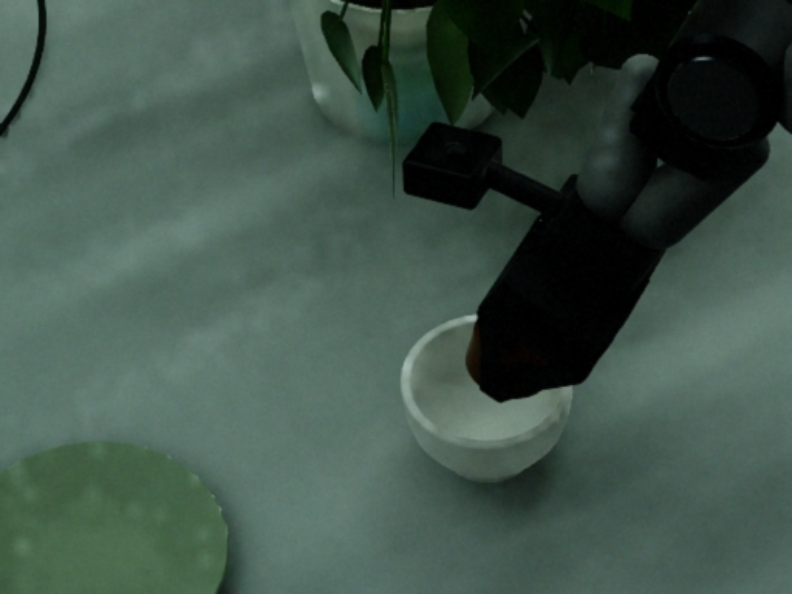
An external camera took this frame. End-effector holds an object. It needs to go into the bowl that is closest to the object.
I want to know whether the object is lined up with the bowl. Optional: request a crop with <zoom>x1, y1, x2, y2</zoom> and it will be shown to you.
<zoom>330, 210, 690, 570</zoom>
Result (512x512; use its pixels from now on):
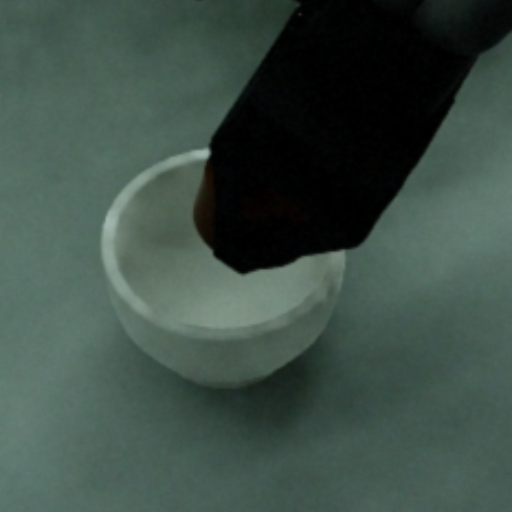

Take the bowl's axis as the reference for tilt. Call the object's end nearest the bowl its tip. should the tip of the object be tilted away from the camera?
yes

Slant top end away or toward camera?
toward

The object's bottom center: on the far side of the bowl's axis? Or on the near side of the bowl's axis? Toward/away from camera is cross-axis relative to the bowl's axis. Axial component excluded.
Near side

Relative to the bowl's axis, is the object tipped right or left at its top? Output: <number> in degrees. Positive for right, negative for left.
12.6

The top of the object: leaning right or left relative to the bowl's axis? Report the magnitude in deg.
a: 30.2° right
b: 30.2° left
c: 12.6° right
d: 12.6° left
c
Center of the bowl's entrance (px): (223, 240)
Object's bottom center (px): (252, 224)
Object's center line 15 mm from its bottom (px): (260, 198)
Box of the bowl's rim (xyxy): [114, 156, 332, 326]
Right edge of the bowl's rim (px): (333, 238)
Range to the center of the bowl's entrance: 151.5 cm
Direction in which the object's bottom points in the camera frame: [-0.18, 0.68, 0.71]
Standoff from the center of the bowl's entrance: 22.3 mm
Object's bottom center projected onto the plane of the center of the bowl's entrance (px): (253, 260)
